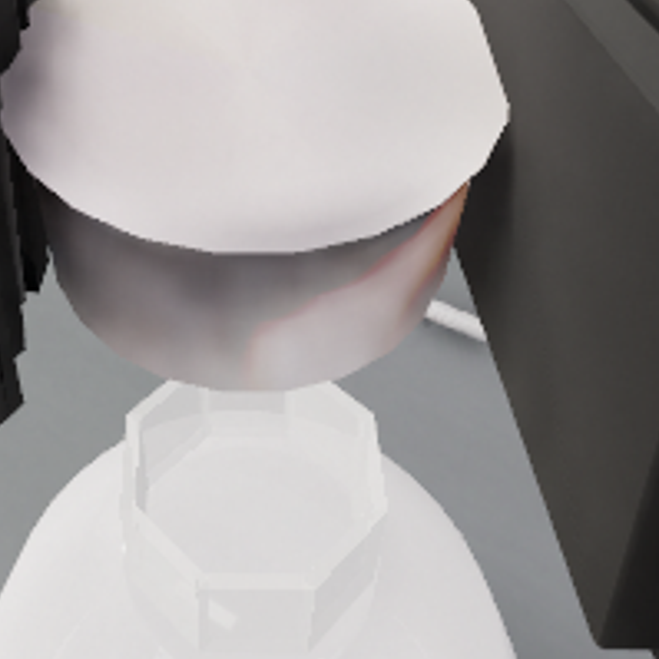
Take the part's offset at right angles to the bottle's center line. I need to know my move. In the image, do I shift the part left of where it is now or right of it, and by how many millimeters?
Right of it, 0.8 mm

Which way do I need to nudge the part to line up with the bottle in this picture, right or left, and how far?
Right, 0.8 mm

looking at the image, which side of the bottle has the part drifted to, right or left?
left

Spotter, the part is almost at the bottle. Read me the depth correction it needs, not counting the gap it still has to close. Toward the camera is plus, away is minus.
+4.0 mm

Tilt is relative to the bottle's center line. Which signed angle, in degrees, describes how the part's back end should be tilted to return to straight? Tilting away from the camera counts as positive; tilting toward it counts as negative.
+3°

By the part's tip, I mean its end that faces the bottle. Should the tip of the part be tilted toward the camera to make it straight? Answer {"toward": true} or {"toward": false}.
{"toward": true}
